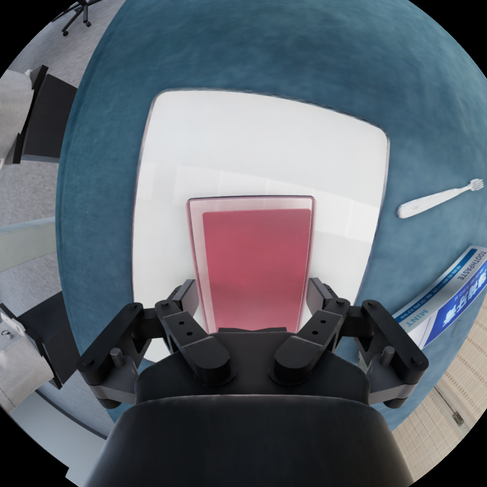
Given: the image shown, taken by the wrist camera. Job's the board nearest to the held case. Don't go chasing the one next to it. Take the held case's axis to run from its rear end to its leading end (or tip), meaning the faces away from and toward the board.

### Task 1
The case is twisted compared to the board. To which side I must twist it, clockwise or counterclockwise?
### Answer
Clockwise
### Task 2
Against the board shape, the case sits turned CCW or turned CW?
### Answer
CCW
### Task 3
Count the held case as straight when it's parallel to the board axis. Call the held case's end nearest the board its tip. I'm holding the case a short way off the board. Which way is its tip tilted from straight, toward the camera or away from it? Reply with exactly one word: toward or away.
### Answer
toward
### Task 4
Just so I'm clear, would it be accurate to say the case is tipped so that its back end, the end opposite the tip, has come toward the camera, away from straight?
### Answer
No
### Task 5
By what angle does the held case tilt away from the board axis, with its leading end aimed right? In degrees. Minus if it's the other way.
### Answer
-1
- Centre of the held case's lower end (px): [252, 286]
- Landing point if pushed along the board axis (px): [252, 278]
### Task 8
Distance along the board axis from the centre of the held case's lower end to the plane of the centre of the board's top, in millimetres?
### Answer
Can't tell exactly from this far: roughly 2 to 20 mm. A closer look would settle it.
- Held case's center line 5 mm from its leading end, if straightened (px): [252, 289]
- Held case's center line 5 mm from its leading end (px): [252, 290]
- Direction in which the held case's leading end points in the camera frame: [0.03, -0.36, 0.93]
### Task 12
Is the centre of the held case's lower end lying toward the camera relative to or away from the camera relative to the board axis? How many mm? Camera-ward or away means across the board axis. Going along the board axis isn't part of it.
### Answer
12.5 mm away
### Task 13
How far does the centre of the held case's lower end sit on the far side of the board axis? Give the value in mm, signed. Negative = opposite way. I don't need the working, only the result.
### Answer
12.5
